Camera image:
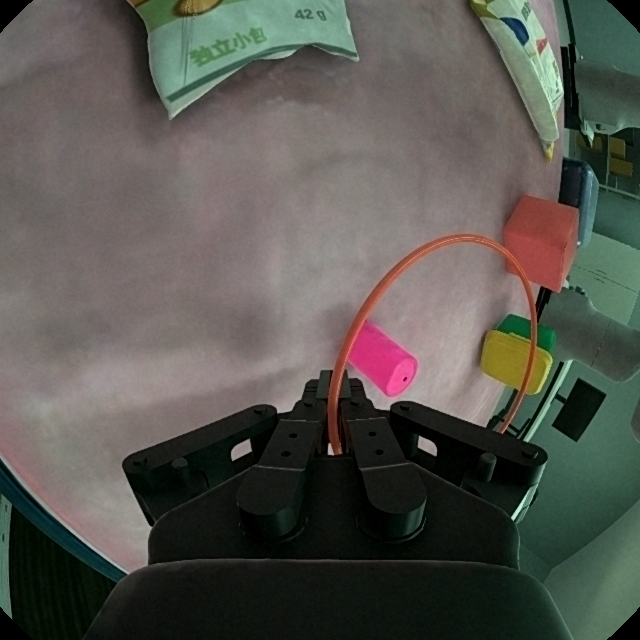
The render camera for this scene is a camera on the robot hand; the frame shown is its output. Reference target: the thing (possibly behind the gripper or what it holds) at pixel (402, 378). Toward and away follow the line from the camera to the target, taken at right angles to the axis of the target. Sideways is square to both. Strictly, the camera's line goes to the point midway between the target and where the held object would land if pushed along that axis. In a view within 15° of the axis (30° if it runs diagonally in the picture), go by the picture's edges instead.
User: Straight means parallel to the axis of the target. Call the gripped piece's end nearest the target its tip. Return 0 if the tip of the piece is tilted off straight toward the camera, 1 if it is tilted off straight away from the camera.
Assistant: 1
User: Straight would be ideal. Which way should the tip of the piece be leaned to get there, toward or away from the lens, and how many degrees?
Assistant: Toward the lens, 19°
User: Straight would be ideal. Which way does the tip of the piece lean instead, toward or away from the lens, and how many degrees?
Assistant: Away from the lens, 19°
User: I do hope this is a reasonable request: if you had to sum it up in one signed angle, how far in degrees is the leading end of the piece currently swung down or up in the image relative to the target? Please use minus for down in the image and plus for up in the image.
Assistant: -3°
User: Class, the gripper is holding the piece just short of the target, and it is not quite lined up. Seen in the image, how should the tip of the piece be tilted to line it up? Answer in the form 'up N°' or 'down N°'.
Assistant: up 3°
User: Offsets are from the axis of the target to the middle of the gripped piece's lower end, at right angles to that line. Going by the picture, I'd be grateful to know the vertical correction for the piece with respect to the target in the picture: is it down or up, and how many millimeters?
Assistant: Down, 16.2 mm
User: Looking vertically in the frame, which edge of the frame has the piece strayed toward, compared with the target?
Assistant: The top edge
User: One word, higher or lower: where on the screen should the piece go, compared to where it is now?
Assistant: lower
